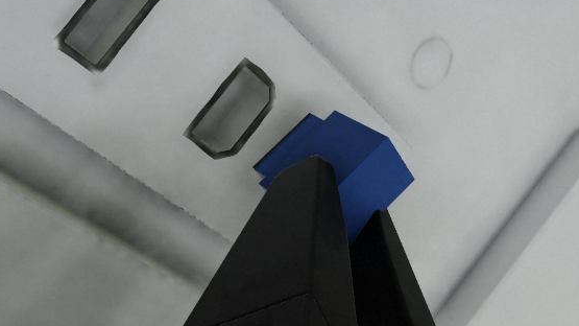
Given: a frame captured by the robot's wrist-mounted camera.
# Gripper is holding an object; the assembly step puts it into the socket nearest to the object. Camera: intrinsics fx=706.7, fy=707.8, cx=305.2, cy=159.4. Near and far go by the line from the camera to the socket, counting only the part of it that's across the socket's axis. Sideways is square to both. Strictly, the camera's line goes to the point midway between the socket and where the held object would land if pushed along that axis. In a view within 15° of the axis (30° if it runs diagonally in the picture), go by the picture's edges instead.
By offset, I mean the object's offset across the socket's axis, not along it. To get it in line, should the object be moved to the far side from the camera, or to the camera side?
To the camera side, 2.4 mm.
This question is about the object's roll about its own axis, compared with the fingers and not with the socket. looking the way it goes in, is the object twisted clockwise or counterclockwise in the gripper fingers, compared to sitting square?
clockwise
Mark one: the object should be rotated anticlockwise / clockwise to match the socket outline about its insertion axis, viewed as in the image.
anticlockwise
